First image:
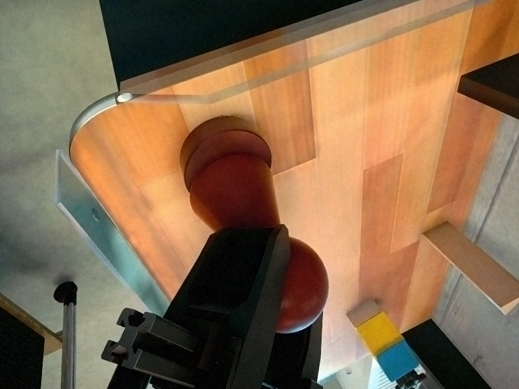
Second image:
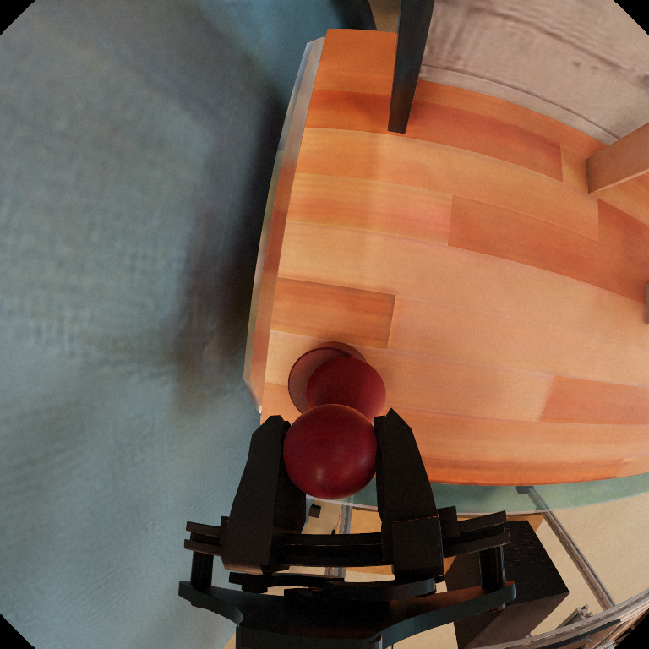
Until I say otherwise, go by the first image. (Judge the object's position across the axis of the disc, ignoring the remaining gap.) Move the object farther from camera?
No
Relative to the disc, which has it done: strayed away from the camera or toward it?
away
